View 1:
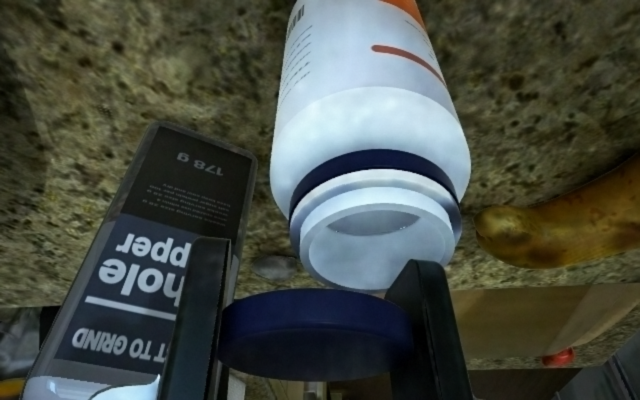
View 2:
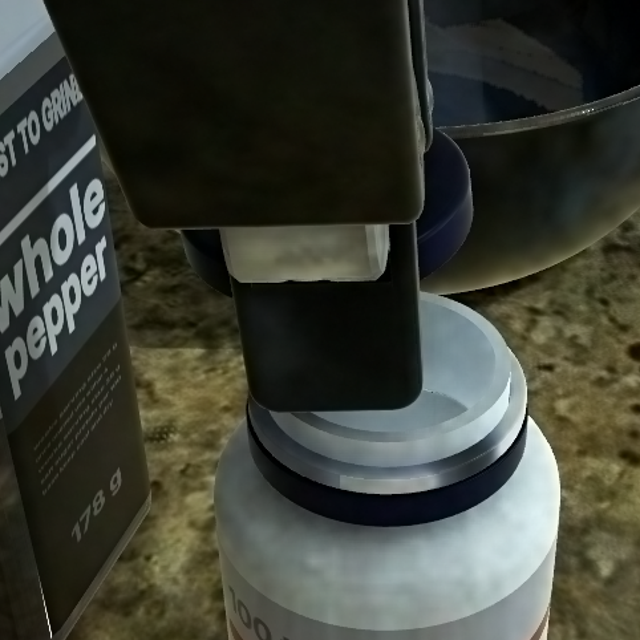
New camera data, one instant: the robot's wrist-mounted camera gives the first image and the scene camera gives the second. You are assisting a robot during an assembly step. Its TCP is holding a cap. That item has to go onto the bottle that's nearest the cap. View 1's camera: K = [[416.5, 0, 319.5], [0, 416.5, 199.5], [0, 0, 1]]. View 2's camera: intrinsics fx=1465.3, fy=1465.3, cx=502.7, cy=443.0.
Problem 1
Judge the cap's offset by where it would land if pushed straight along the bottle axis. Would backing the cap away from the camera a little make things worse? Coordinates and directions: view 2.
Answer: Yes
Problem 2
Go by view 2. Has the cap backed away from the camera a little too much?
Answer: Yes
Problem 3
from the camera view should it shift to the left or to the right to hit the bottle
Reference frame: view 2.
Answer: to the right
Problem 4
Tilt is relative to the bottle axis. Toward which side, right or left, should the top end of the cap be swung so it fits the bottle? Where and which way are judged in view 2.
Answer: right
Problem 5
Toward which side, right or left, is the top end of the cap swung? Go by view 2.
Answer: left
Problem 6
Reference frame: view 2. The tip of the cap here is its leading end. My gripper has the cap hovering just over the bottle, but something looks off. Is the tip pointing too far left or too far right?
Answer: Too far right.
